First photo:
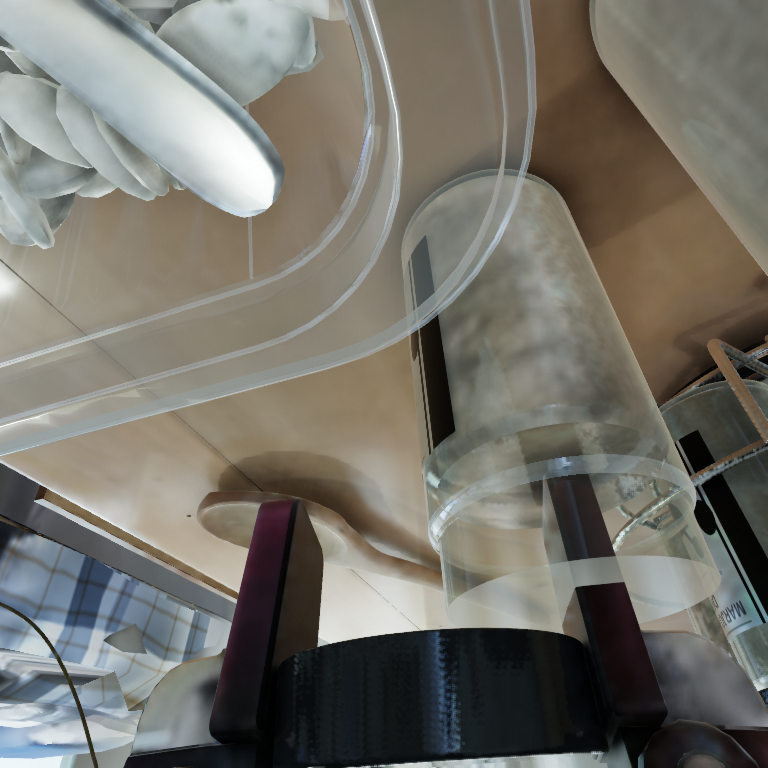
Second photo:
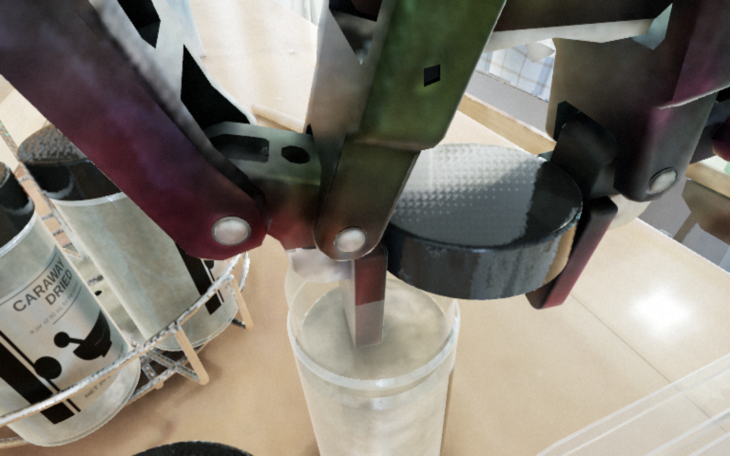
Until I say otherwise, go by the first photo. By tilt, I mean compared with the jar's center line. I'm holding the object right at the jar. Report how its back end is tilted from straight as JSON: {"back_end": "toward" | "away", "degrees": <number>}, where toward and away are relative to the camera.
{"back_end": "away", "degrees": 2}
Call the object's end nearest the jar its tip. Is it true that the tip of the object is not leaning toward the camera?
No
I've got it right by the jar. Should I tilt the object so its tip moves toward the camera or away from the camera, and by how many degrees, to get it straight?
Tip away from the camera, 2°
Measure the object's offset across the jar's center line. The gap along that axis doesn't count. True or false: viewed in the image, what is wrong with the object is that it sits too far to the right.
False
